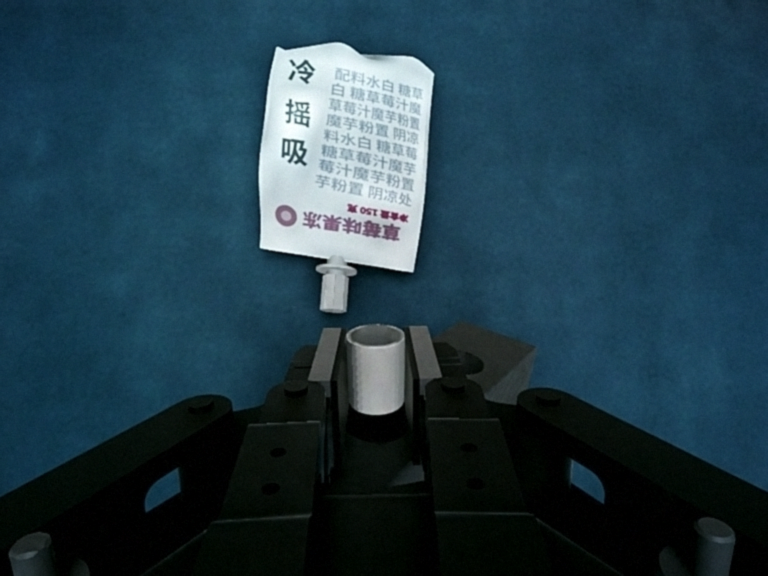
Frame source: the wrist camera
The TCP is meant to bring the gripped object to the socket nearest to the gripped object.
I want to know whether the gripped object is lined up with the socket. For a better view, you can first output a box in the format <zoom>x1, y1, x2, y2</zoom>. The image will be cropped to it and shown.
<zoom>240, 280, 440, 480</zoom>
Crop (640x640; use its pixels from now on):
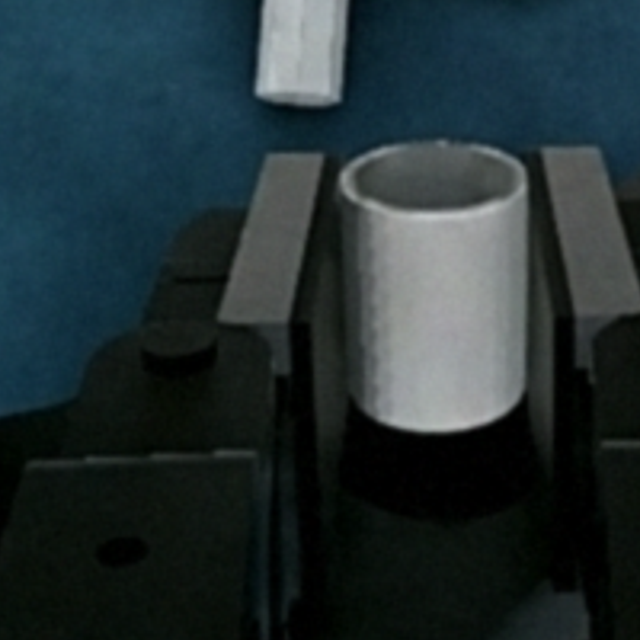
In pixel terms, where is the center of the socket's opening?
(430, 453)
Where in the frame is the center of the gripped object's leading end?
(436, 387)
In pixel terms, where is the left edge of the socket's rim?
(321, 438)
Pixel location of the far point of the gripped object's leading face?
(442, 344)
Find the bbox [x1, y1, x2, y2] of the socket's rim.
[320, 393, 539, 520]
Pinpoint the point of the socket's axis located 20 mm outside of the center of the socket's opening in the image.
(456, 254)
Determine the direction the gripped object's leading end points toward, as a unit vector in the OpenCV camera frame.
[0.01, 0.95, 0.32]
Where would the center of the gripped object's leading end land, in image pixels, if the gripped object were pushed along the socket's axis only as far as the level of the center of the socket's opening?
(429, 442)
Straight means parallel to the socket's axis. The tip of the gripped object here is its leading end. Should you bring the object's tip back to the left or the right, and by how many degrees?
The left, 7°
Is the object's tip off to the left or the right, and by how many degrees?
The right, 7°
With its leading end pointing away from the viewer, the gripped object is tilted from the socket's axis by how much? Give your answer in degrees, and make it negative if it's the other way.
-1
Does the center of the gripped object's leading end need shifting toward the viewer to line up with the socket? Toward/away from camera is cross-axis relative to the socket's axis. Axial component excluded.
yes
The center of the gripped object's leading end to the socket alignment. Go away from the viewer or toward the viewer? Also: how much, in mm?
1.6 mm toward
